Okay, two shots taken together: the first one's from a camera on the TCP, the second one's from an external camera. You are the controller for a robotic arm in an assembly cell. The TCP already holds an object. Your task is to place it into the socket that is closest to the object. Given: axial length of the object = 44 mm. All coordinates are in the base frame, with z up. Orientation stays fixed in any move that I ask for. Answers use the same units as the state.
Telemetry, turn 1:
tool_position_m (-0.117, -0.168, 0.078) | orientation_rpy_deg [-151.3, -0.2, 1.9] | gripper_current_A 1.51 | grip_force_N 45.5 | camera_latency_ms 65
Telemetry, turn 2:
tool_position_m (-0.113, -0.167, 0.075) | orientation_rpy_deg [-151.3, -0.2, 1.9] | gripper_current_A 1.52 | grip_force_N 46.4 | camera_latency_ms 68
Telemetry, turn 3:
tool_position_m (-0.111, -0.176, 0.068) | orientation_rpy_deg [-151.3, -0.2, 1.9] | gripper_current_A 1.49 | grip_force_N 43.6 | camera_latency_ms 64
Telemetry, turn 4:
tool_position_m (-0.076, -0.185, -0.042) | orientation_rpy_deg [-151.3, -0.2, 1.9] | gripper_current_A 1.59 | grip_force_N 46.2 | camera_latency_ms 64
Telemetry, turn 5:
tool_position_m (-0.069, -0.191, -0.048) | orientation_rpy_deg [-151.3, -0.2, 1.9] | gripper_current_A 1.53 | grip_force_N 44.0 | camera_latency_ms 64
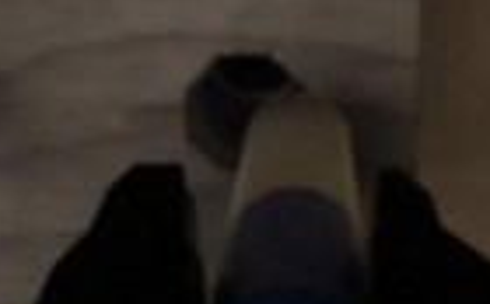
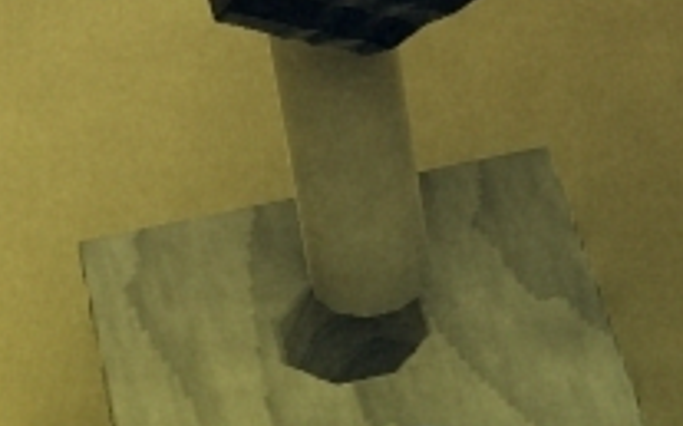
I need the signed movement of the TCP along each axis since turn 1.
(0.048, -0.023, -0.126)
